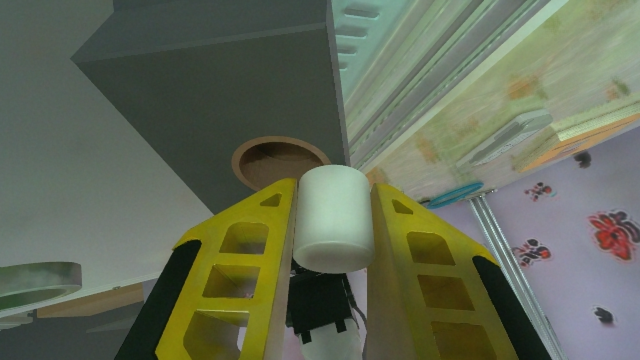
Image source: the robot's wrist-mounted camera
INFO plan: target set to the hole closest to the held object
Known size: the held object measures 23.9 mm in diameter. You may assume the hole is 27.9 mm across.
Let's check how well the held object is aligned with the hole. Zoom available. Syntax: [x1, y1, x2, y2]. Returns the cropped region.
[110, 10, 460, 360]
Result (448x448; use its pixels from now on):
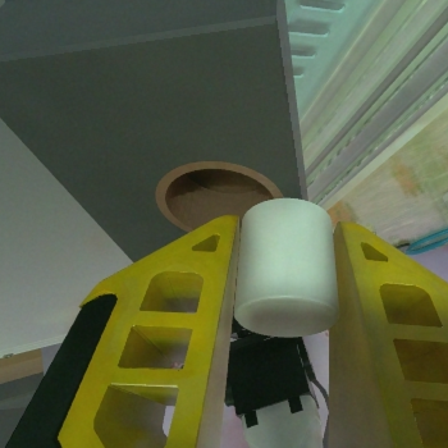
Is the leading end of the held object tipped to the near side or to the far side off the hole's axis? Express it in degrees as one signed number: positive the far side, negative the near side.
1
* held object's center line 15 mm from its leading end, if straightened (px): (285, 277)
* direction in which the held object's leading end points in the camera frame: [0.03, -0.81, 0.59]
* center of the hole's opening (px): (221, 206)
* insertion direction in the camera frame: [0.04, -0.81, 0.58]
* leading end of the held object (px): (286, 226)
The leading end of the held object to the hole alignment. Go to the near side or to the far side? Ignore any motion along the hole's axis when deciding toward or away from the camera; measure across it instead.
near side
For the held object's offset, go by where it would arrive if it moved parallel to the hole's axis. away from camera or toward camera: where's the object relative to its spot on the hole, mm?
away from camera, 5.8 mm
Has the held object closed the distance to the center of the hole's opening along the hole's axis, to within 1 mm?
yes
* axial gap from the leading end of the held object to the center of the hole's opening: 0.7 mm
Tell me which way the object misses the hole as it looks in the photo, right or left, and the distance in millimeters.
Right, 17.3 millimeters
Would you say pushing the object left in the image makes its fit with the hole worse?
No
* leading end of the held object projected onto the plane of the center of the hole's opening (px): (286, 224)
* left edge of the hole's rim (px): (165, 202)
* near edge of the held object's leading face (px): (292, 198)
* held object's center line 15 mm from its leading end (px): (286, 277)
